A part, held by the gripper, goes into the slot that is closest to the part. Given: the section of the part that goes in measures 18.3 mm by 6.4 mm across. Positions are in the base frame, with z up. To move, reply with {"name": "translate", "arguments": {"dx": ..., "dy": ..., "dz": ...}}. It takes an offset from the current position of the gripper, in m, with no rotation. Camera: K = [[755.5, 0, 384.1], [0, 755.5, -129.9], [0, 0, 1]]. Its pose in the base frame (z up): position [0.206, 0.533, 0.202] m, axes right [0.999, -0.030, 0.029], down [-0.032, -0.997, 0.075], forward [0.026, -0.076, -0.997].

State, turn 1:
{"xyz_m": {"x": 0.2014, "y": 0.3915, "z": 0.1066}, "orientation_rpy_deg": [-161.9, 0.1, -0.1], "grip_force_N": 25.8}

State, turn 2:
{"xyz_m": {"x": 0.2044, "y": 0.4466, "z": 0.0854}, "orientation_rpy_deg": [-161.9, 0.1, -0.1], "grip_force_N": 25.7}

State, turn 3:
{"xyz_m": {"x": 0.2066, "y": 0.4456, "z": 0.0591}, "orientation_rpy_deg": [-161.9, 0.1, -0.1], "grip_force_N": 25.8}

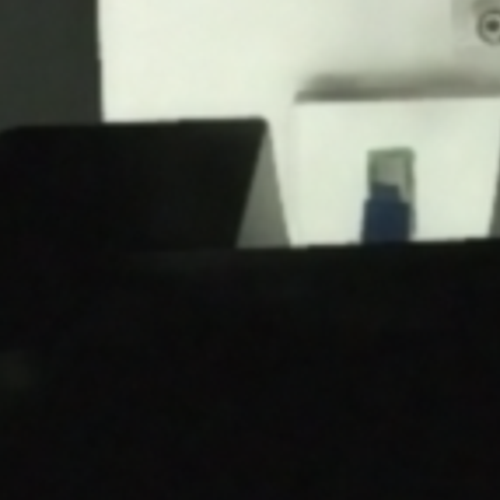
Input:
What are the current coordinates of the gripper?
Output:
{"x": 0.2066, "y": 0.4456, "z": 0.0591}

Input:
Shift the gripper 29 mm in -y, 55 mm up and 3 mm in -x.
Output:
{"name": "translate", "arguments": {"dx": -0.0030, "dy": -0.0290, "dz": 0.0550}}
